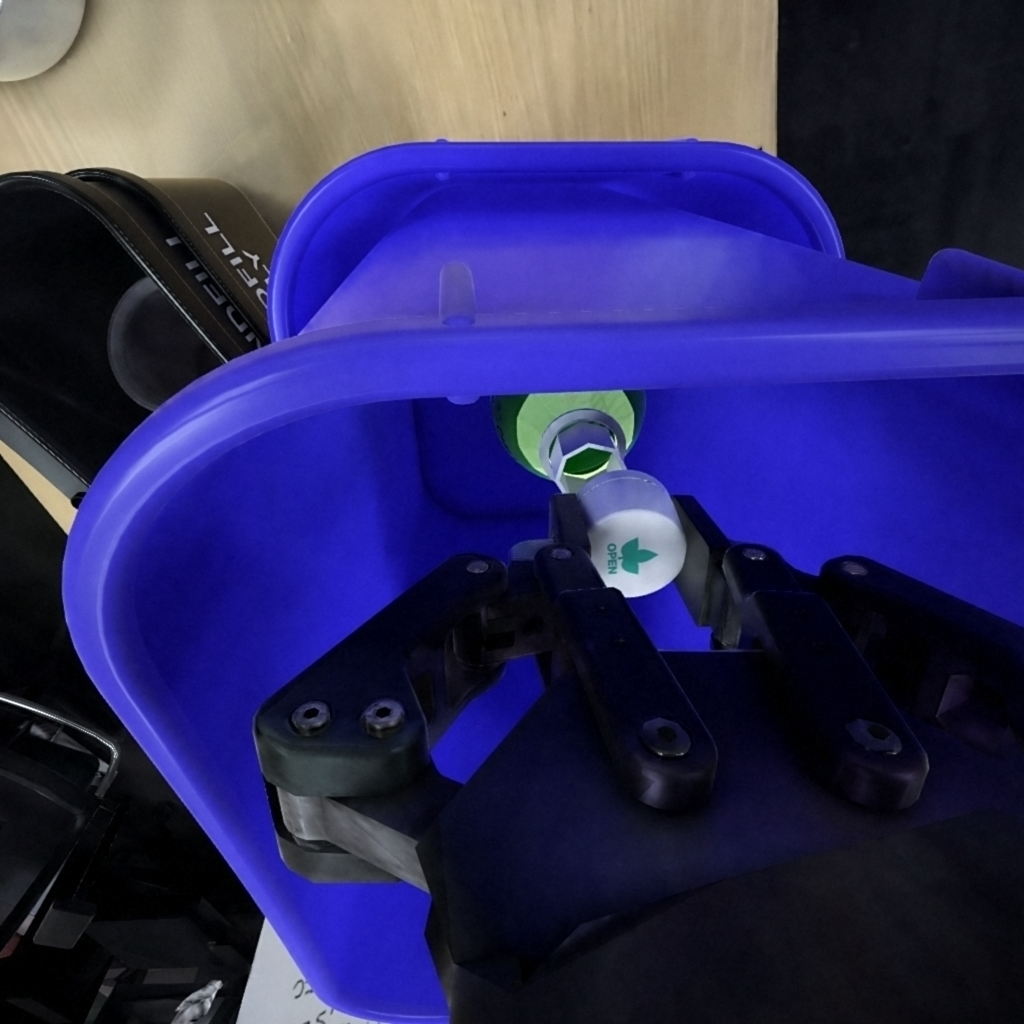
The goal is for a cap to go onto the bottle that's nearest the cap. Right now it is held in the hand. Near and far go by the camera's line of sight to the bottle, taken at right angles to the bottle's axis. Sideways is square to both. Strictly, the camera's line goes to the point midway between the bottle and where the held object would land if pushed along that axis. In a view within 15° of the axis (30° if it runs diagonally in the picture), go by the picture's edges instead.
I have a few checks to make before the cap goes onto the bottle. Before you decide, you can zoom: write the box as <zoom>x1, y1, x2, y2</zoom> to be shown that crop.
<zoom>500, 370, 720, 590</zoom>
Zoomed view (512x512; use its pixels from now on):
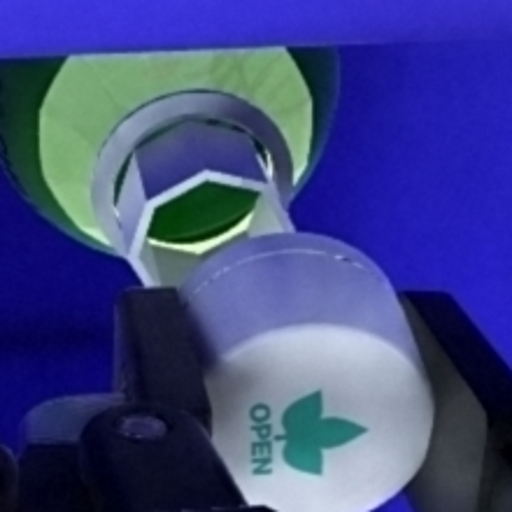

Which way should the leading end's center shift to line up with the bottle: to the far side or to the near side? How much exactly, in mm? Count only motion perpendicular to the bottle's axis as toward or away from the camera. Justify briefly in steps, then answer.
Leading end at [280, 333], bottle at [211, 246]
Gap along the axis ≈ 28.8 mm
Pushed straight on, it lands at [240, 225]
Its miss has a component of 10.6 px to the near side
Scale that way ≈ 5.91 px/mm
Offset = 10.6 / 5.91 = 1.8 mm
So: Far side, 1.8 mm

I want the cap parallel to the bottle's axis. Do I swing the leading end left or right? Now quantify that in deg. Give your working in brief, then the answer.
Leading end at [280, 333]
20 mm back along its center line: [305, 431]
If it were straight, that would be at [315, 428]
The difference has a component of 10.6 px left
At about 8.9 px/mm, that's 10.6 / 8.9 = 1.2 mm
Its back end leans asin(1.2 / 20) = 3° that way, so its leading end points right
So: Left, 3°

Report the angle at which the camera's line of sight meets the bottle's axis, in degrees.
31°

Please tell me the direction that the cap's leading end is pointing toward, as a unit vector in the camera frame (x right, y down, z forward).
[0.02, -0.56, 0.83]
